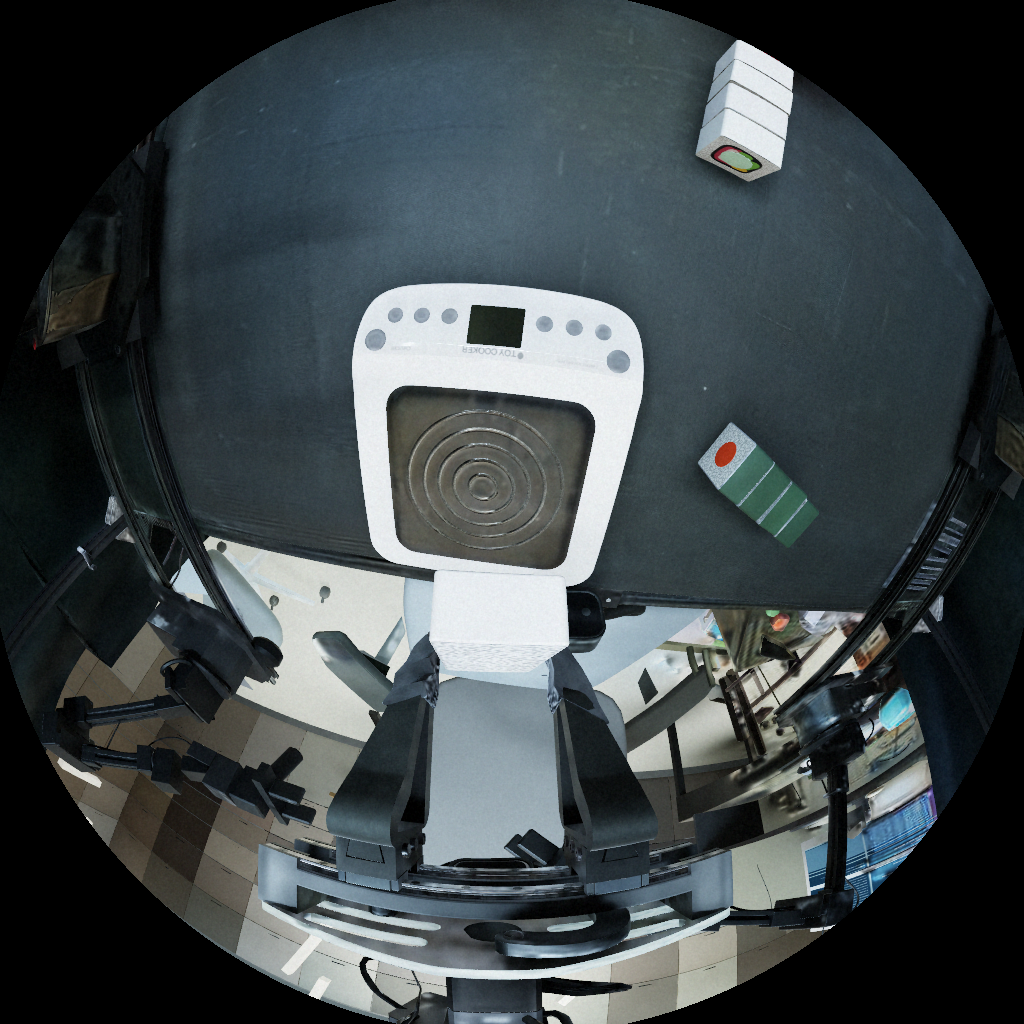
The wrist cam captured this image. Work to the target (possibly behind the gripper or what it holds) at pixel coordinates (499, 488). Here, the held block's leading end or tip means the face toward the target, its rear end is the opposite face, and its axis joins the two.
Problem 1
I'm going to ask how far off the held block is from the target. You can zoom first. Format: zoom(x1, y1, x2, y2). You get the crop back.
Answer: zoom(180, 190, 720, 730)
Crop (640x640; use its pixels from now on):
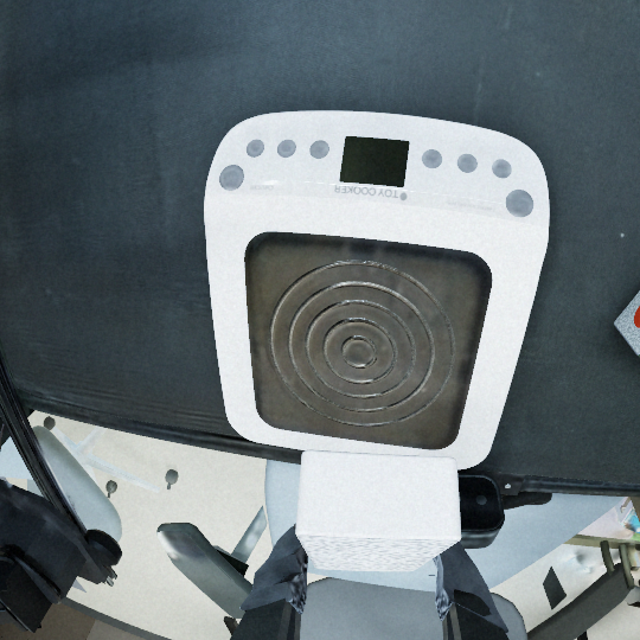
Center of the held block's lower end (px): (371, 492)
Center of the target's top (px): (379, 353)
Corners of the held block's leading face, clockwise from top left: (301, 444), (459, 451), (412, 519), (317, 515)
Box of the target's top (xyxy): [241, 195, 551, 474]
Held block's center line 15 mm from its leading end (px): (370, 539)
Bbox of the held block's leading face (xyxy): [301, 444, 459, 519]
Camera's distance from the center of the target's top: 20.7 cm
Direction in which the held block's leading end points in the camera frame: [0.00, -0.86, 0.52]
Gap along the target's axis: 89.7 mm
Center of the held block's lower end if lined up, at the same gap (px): (348, 494)
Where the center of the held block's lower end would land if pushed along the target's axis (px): (394, 350)

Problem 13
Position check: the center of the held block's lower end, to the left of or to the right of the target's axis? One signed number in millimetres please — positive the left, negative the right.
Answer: -6.9

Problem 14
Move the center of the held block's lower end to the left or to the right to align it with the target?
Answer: Left

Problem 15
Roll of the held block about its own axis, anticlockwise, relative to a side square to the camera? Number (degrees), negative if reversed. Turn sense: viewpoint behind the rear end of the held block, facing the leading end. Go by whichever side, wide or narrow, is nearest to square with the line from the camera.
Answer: -4

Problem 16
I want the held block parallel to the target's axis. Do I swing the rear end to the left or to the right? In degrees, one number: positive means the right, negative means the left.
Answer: -9

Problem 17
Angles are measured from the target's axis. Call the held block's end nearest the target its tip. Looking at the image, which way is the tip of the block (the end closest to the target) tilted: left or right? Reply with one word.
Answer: left

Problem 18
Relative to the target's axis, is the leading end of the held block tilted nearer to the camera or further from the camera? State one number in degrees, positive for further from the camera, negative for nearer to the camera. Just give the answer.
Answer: -25

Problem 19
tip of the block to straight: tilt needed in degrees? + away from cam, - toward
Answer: +25°

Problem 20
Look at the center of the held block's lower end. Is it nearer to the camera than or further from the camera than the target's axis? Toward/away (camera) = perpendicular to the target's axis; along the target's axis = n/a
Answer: Nearer
